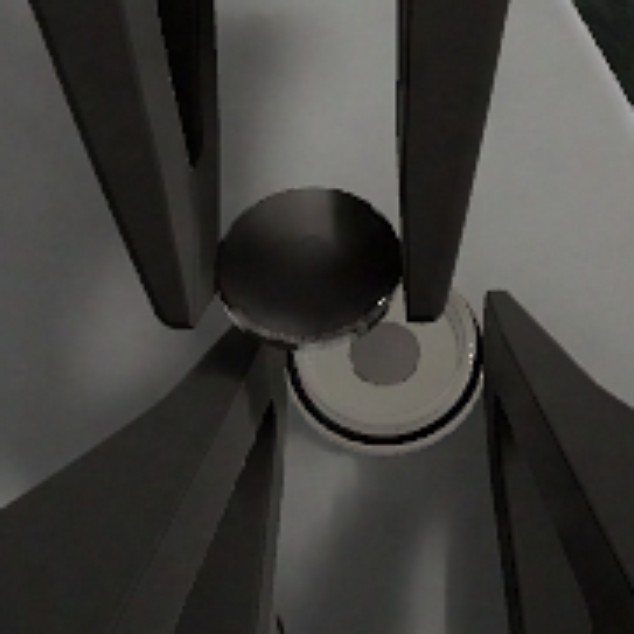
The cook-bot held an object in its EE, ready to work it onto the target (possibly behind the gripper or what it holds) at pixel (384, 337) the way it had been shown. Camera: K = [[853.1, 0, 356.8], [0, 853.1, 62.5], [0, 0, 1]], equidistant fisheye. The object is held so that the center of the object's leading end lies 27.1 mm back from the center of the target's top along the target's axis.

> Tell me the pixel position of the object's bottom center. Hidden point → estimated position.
[310, 273]

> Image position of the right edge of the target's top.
[475, 323]

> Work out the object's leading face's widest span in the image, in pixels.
184 px

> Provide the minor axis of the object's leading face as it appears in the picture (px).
154 px

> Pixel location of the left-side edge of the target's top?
[292, 350]

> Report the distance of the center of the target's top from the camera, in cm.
11.9 cm

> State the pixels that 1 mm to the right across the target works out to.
7.3

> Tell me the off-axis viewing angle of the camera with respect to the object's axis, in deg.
33°

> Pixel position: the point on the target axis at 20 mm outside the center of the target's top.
[380, 278]

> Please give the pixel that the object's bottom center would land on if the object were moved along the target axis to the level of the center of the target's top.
[329, 355]

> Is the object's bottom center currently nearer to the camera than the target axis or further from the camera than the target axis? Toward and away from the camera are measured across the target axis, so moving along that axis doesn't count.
Nearer

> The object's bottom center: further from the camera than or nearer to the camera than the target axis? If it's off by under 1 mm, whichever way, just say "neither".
Nearer
